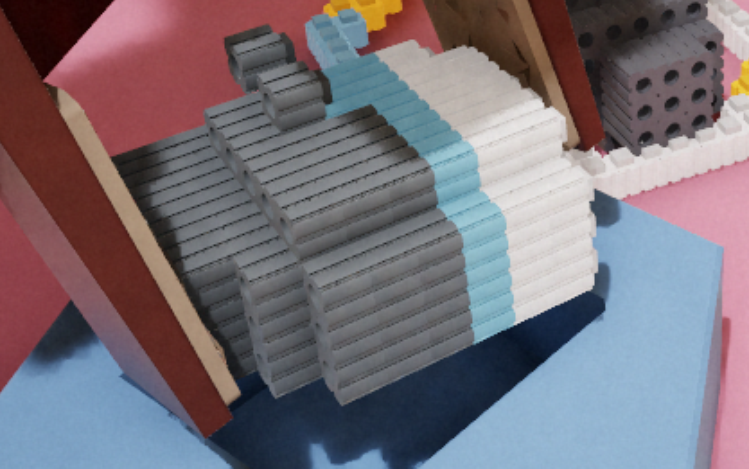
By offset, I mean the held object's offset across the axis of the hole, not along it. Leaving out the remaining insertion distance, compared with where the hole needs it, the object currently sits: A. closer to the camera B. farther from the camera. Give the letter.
B
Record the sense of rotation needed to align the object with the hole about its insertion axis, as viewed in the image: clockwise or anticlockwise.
anticlockwise
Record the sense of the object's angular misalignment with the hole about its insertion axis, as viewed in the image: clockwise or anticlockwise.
clockwise
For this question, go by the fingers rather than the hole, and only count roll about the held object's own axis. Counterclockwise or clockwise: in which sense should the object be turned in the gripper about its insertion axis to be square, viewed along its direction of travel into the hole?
Counterclockwise
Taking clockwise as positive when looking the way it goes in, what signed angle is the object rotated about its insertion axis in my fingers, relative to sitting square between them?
11°
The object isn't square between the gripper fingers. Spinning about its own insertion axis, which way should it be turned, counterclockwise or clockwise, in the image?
counterclockwise
